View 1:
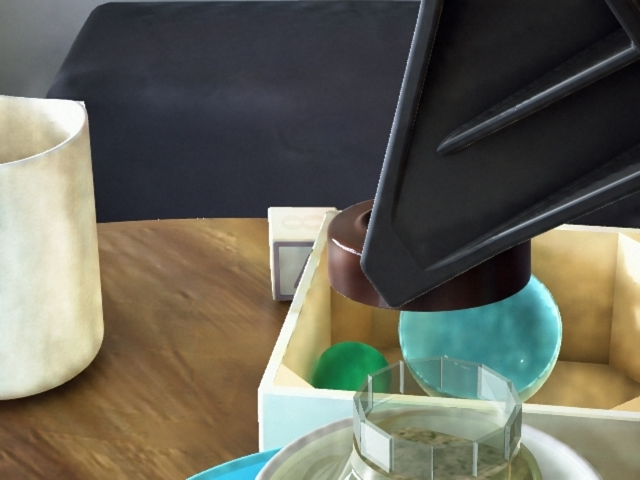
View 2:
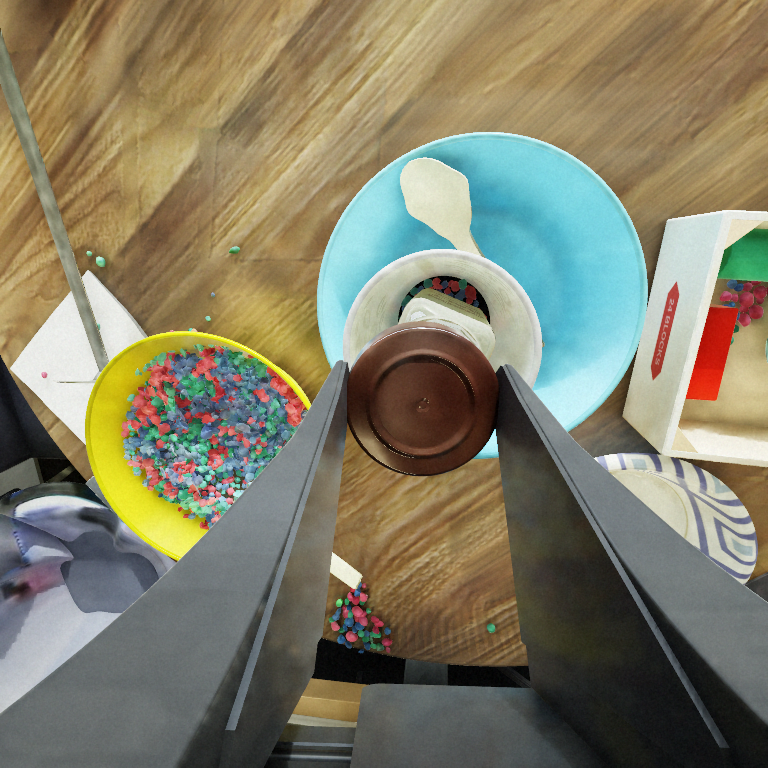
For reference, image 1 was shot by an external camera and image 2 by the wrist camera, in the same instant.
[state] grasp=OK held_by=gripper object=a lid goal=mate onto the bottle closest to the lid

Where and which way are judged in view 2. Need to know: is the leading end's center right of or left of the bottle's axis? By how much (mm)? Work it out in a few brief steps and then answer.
Leading end at x=419, y=394, bottle at x=433, y=373
Gap along the axis ≈ 34.5 mm
Pushed straight on, it lands at x=426, y=367
Its miss has a component of 7.2 px left
Scale that way ≈ 2.62 px/mm
Offset = 7.2 / 2.62 = 2.7 mm
So: Left, 2.7 mm

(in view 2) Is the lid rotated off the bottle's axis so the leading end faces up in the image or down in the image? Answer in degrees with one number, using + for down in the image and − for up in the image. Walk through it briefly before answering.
Leading end at x=419, y=394
10 mm back along its center line: x=421, y=403
If it were straight, that would be at x=416, y=404
The difference has a component of 1.0 px up in the image
At about 3.32 px/mm, that's 1.0 / 3.32 = 0.3 mm
Its back end leans asin(0.3 / 10) = 2° that way, so its leading end points down in the image
So: 2

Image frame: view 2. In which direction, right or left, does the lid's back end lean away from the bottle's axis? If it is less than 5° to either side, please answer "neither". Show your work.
Leading end at x=419, y=394
10 mm back along its center line: x=421, y=403
If it were straight, that would be at x=416, y=404
The difference has a component of 4.9 px right
At about 3.51 px/mm, that's 4.9 / 3.51 = 1.4 mm
Its back end leans asin(1.4 / 10) = 8° that way, so its leading end points left
So: Right

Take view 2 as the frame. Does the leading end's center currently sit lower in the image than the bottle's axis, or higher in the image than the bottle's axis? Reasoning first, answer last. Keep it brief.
Leading end at x=419, y=394, bottle at x=433, y=373
Gap along the axis ≈ 34.5 mm
Pushed straight on, it lands at x=426, y=367
Its miss has a component of 5.6 px up in the image
Scale that way ≈ 2.53 px/mm
Offset = 5.6 / 2.53 = 2.2 mm
So: Higher
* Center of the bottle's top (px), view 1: x=437, y=400
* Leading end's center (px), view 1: x=429, y=274
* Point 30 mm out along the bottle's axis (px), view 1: x=439, y=287
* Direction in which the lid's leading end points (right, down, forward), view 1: [0.03, 0.94, 0.34]
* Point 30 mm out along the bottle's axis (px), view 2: x=429, y=396
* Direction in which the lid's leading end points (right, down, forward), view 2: [0.01, -0.25, 0.97]
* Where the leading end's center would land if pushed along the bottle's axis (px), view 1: x=427, y=406

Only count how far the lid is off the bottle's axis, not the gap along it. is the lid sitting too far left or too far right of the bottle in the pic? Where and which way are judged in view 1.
too far left
